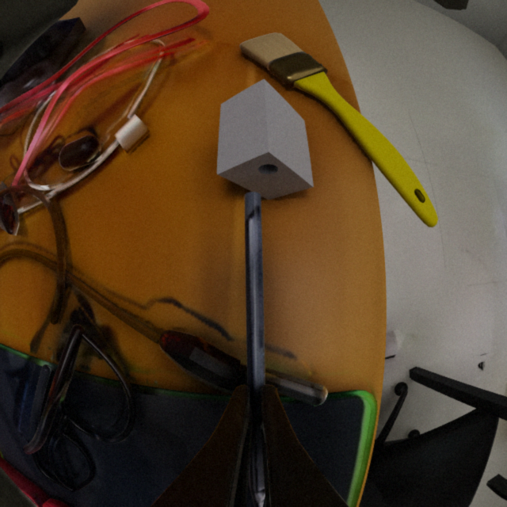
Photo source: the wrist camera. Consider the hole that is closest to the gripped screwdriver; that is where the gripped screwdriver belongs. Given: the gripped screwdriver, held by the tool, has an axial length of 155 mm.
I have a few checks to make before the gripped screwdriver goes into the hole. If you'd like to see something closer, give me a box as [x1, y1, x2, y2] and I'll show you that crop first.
[190, 140, 300, 250]
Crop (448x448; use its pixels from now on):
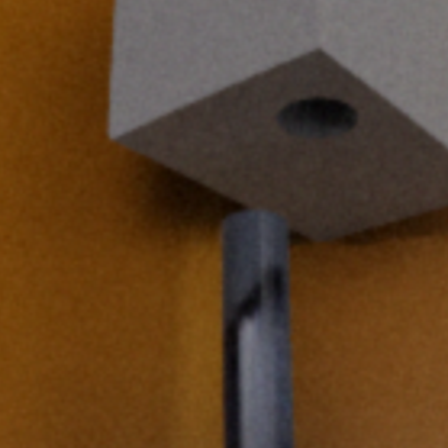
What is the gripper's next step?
Move the gripped screwdriver 7.0 mm right and 5.2 mm towards the camera. Then guide it straight in.
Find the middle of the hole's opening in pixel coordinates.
(317, 118)
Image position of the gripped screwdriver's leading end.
(254, 224)
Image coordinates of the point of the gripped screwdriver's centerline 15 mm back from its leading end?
(257, 358)
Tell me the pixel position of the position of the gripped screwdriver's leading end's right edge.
(288, 223)
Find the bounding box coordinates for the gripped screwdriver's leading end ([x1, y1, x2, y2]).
[221, 210, 287, 237]
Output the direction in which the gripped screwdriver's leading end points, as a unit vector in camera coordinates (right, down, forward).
[-0.02, -0.98, 0.19]
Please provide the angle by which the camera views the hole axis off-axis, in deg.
60 degrees
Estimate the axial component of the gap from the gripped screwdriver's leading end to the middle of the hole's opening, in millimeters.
9.8 mm
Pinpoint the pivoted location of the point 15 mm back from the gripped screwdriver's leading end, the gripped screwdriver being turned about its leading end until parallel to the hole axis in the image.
(256, 358)
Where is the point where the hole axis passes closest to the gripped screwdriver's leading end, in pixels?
(321, 201)
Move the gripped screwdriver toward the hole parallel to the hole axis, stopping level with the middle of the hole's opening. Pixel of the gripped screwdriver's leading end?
(252, 143)
